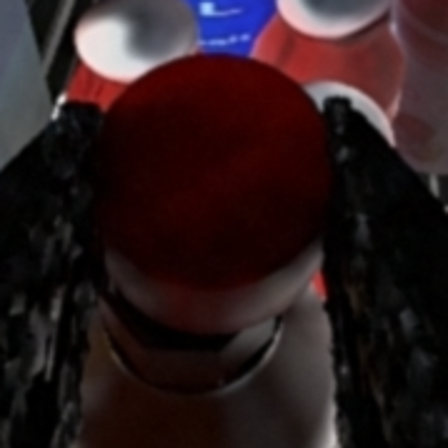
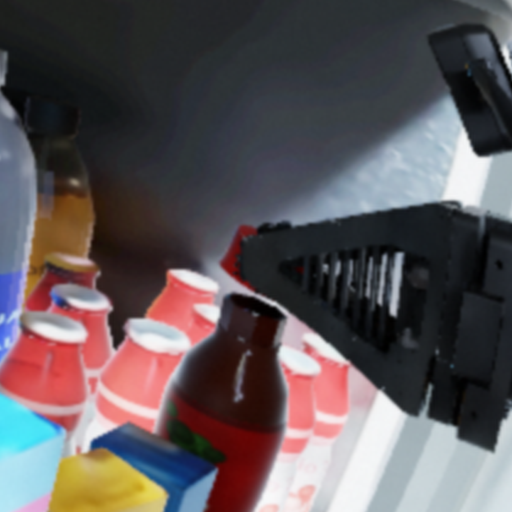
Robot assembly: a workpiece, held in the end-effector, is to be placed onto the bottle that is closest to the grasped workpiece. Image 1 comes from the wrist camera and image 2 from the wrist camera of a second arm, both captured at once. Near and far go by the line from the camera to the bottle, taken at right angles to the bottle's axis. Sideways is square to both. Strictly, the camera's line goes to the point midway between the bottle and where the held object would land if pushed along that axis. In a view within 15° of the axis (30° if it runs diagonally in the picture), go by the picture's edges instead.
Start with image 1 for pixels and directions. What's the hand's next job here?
Tilt the workpiece's back end 10° away from the viewer, pivoting on its leading end. Shift the workpiece 0.004 m to the left and 0.003 m toward the viewer. Then push it straight on.
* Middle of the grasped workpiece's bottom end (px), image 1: [214, 206]
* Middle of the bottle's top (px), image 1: [188, 259]
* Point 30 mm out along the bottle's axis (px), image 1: [176, 128]
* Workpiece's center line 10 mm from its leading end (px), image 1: [213, 177]
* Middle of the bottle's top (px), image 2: [255, 305]
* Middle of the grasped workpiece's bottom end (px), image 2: [256, 281]
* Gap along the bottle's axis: 0.008 m
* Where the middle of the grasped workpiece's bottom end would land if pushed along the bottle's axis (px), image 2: [250, 301]
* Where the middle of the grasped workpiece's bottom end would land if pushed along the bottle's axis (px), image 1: [216, 237]

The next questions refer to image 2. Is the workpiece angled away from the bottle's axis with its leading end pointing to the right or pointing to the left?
Left

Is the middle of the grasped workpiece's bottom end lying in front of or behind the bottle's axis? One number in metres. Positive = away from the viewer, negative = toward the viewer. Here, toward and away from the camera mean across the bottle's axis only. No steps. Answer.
+0.004

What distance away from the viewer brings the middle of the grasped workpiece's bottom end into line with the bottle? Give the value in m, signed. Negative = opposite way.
-0.004
